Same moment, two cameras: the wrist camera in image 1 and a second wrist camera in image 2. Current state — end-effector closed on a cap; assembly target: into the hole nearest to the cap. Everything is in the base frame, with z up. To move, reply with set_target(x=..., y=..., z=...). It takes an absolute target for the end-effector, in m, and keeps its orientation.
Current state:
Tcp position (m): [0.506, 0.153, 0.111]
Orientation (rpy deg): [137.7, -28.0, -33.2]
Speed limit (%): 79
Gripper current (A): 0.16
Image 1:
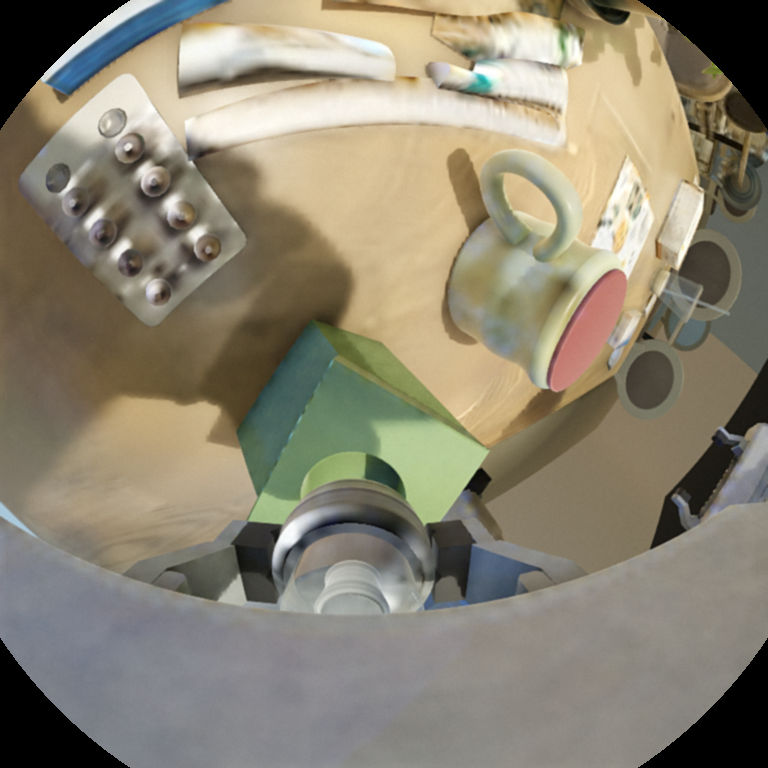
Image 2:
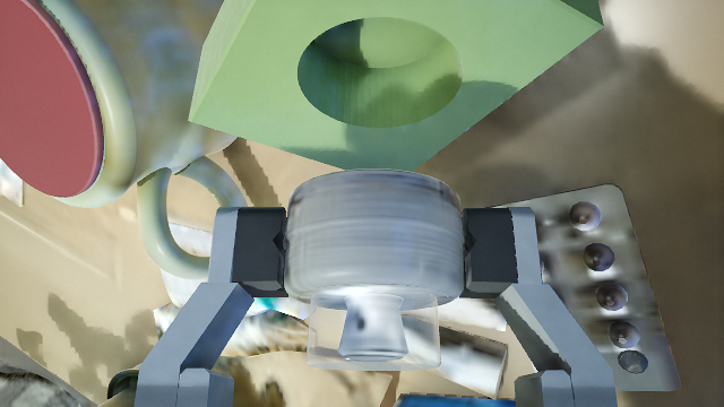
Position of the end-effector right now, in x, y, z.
[0.506, 0.153, 0.111]

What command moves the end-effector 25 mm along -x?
set_target(x=0.481, y=0.153, z=0.111)
